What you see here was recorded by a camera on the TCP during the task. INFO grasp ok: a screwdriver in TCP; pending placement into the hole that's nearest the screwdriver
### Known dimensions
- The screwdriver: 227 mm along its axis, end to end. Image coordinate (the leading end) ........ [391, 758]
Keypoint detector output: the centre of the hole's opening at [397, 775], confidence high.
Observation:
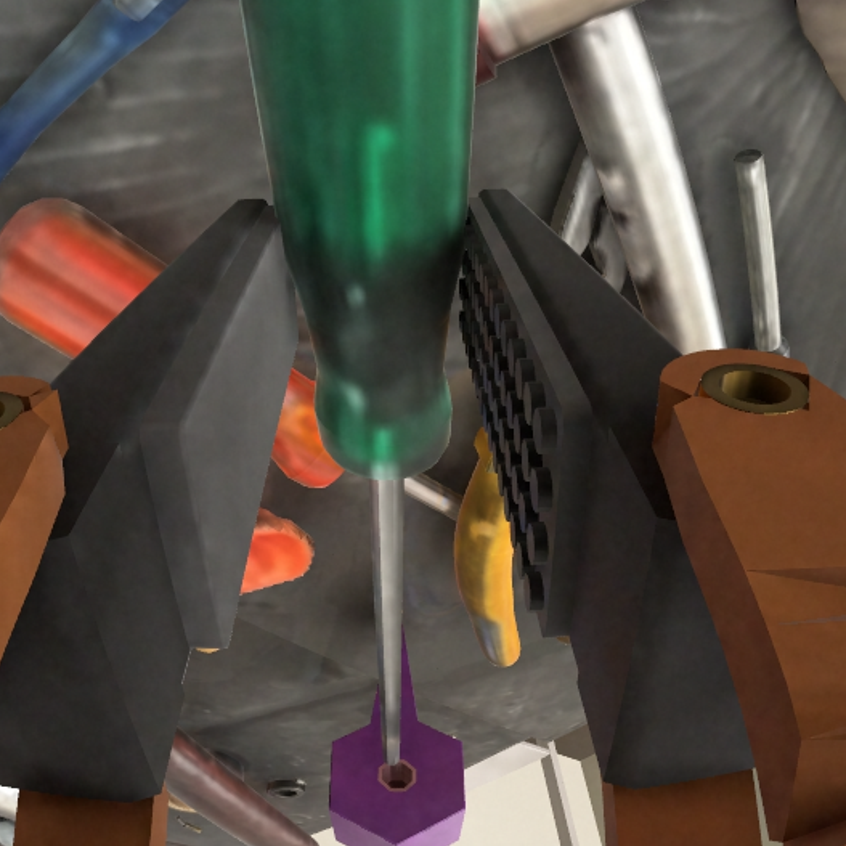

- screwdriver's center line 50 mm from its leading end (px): [385, 683]
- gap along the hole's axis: 10 mm
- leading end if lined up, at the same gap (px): [397, 763]
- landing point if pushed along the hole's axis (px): [391, 770]
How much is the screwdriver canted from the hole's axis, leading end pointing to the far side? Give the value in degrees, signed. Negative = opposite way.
1
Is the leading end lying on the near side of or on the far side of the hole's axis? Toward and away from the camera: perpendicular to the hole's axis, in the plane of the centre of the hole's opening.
far side
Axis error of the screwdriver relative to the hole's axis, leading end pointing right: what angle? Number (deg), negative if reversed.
1
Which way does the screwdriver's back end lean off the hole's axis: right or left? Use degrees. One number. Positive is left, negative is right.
1
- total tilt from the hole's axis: 2°
